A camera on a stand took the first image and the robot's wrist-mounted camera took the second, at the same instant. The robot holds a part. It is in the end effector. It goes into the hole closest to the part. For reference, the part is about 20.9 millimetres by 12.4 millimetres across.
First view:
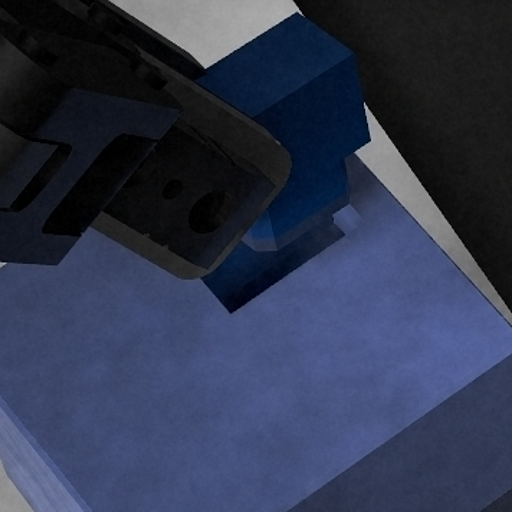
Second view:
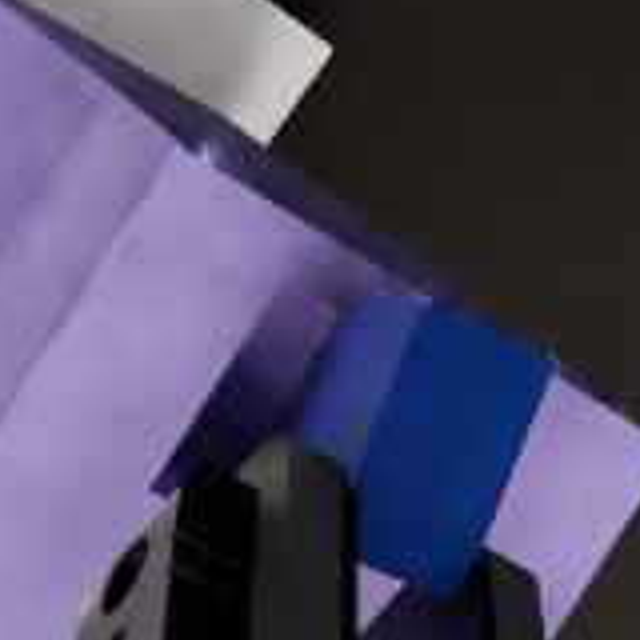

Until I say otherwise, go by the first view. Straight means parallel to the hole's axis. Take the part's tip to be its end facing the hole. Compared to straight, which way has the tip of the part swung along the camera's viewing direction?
Toward the camera
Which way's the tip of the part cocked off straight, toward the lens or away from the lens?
Toward
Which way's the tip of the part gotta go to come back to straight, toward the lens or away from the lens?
Away
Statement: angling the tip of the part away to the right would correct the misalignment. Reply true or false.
true
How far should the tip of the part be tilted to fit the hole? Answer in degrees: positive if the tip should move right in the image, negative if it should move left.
+7°
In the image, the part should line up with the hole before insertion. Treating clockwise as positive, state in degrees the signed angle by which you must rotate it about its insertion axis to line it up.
+7°
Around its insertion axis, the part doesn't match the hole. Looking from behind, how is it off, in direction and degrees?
Counter-clockwise by 7°
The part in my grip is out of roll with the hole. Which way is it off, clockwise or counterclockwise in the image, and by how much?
Counterclockwise, by 7°.
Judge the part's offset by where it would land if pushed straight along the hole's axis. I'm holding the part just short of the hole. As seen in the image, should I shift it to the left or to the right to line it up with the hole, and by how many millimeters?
To the left, 4 mm
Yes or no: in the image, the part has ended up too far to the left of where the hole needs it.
No
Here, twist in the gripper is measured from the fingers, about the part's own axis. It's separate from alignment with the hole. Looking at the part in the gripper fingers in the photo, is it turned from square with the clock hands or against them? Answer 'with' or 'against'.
against
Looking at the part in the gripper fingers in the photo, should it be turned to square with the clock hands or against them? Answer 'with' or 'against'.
with
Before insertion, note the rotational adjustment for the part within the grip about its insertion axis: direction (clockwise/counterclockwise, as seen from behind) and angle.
Clockwise, 7°
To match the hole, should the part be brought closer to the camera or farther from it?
Farther
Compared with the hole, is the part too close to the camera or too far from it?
Too close
